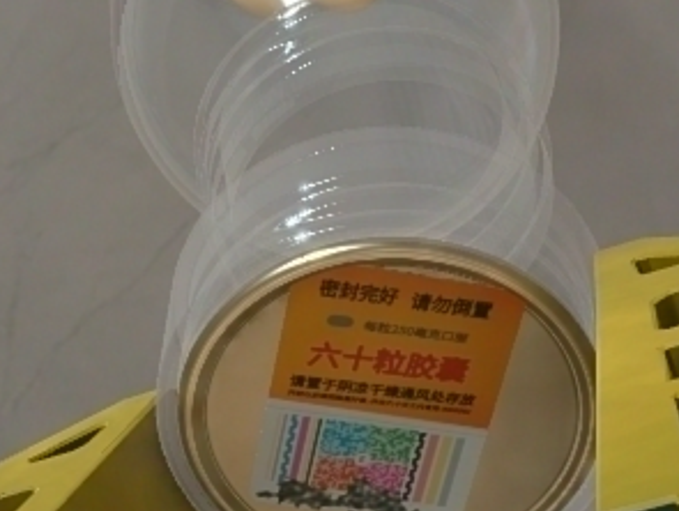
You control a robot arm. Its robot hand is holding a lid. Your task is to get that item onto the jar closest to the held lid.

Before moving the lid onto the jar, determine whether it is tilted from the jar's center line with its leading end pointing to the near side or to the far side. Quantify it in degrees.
5 degrees to the far side

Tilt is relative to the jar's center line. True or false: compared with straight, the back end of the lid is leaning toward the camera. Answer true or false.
true

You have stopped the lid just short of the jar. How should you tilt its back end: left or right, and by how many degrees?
Right, 7°

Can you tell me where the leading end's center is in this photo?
(390,318)

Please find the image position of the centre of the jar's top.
(386,216)

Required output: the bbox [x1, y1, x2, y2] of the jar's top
[213, 65, 555, 351]

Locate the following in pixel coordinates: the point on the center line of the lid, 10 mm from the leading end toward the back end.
(391,386)

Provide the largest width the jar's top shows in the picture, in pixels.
346

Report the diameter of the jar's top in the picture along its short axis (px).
281

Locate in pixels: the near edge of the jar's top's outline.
(348,69)

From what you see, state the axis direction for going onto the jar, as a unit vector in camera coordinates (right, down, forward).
[-0.16, -0.61, 0.78]

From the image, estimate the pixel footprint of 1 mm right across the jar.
10.4

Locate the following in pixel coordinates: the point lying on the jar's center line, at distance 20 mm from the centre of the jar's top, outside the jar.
(421,346)

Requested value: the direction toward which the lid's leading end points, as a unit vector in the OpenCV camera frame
[-0.02, -0.57, 0.82]

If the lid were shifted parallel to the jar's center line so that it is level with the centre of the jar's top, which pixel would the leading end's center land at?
(365,219)

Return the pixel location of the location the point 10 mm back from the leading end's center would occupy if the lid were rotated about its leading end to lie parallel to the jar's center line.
(409,390)
